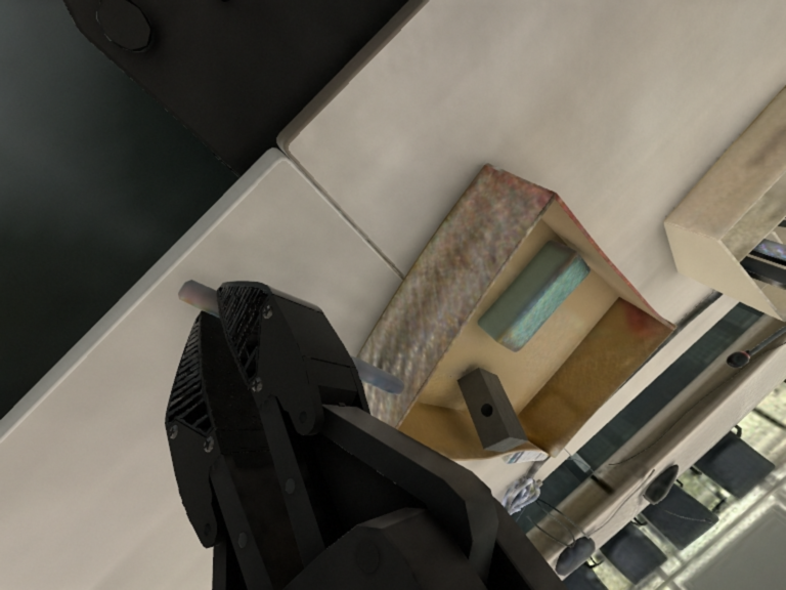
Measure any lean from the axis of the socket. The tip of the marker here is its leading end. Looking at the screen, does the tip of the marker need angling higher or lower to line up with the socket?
Higher
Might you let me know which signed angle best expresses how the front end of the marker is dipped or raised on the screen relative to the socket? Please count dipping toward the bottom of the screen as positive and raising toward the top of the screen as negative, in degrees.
+6°
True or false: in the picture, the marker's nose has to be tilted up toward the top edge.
True
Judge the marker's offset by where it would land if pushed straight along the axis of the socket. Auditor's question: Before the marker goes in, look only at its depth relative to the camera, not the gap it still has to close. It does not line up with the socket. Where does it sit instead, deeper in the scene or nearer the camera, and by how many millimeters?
Nearer the camera, 9.1 mm
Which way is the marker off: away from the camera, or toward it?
toward
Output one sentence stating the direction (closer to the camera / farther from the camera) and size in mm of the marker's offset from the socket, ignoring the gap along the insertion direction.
The marker is 9.1 mm closer to the camera.
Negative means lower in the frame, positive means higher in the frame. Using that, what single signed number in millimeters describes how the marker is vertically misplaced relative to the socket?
-2.0 mm
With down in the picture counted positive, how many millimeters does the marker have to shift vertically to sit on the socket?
-2.0 mm
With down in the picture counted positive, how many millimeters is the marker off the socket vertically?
2.0 mm
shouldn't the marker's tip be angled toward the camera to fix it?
no
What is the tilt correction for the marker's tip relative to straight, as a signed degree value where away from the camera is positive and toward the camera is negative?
+4°
